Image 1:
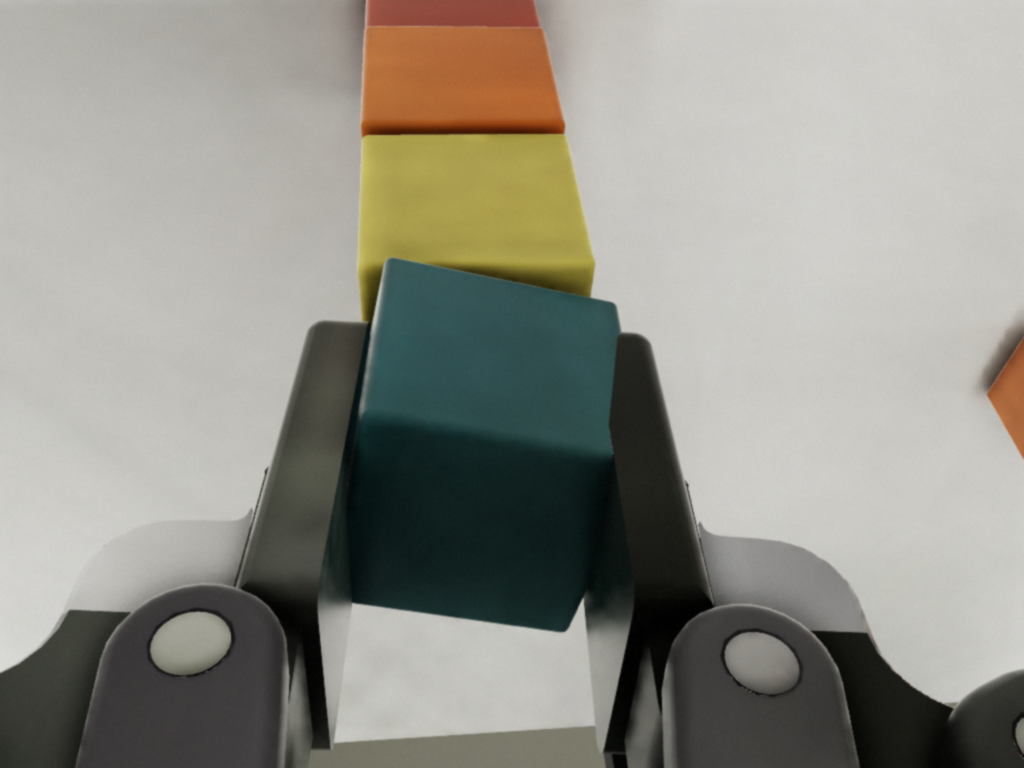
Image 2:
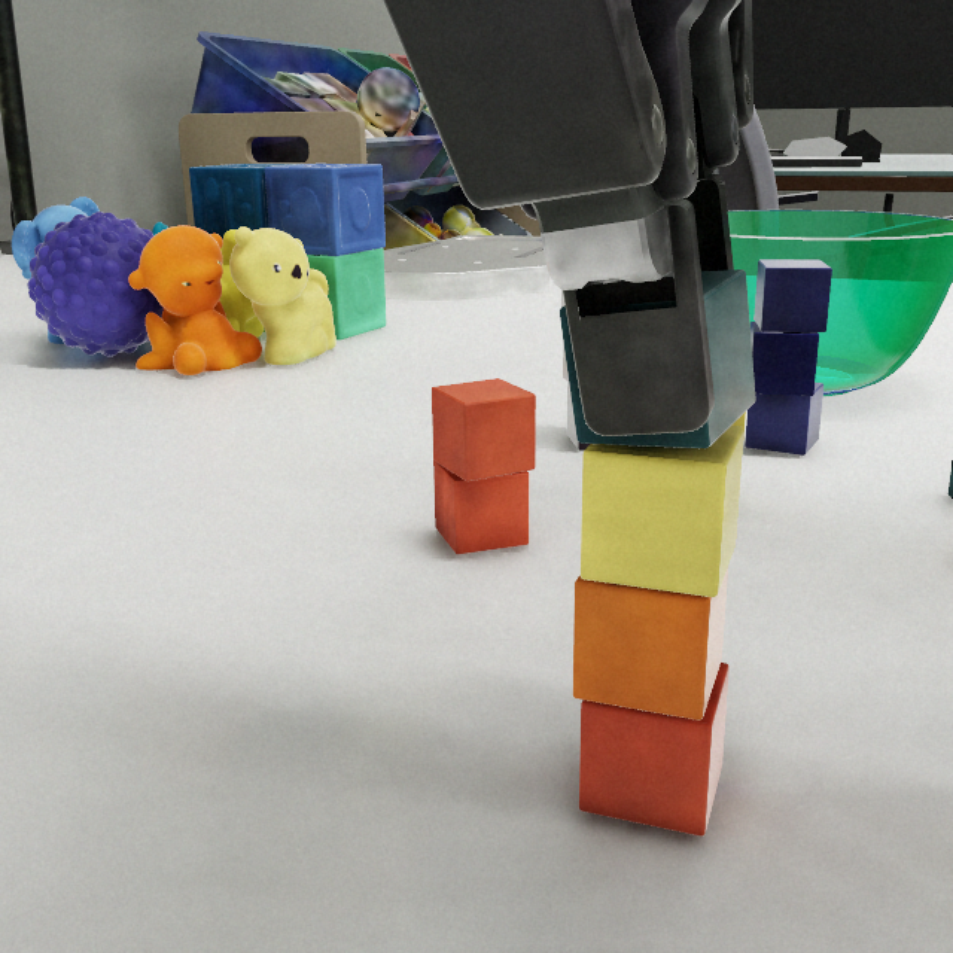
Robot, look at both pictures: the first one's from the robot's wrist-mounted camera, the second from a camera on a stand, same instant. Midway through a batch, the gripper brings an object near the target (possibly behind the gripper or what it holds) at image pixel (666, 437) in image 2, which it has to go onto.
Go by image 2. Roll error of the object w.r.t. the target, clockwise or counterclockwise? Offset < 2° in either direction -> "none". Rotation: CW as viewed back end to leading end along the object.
clockwise
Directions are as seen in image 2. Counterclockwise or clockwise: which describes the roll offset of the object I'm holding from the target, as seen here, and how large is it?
Clockwise, 12°.
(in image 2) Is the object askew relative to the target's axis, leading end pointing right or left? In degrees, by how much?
right, 8°
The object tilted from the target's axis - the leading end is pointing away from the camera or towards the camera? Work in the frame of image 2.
away
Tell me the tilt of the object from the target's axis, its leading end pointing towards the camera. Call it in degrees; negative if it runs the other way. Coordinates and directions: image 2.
-3
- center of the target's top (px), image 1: (475, 350)
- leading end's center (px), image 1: (477, 368)
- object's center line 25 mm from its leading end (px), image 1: (475, 533)
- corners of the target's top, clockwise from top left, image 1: (355, 266), (598, 261), (575, 420), (369, 427)
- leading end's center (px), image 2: (667, 423)
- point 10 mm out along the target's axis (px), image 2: (668, 385)
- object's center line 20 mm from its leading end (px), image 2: (656, 318)
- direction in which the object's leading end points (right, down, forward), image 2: [0.16, 0.93, 0.34]
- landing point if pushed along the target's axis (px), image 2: (667, 437)
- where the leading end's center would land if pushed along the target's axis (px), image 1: (476, 351)
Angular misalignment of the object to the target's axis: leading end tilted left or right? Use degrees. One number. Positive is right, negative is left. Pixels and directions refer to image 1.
4
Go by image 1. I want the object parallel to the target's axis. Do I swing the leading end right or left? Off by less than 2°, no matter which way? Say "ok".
left
